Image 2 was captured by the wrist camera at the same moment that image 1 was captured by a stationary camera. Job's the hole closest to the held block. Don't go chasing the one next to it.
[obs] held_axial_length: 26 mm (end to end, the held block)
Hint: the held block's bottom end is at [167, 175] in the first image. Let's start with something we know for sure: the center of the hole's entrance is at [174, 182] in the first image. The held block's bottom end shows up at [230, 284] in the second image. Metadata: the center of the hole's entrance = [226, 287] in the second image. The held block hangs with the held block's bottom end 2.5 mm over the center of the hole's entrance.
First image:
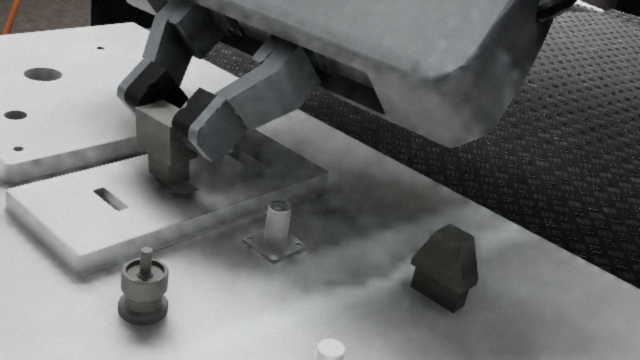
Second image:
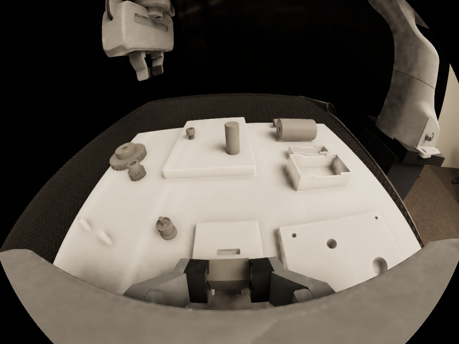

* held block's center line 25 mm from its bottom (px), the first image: [166, 115]
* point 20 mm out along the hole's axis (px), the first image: [177, 134]
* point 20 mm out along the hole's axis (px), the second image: [224, 280]
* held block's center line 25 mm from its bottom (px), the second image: [228, 270]
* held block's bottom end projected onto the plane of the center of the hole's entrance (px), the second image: [230, 285]
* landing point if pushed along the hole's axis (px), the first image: [167, 181]
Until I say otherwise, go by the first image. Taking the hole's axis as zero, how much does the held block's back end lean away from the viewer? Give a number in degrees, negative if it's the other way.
-1
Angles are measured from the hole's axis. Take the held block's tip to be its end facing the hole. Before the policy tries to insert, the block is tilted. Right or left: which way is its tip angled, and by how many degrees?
Right, 4 degrees
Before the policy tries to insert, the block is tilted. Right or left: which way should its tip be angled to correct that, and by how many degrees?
Left, 4 degrees
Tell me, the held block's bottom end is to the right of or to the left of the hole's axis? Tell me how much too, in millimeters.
left, 2.7 mm
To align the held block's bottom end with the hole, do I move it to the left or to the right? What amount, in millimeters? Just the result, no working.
right, 2.7 mm
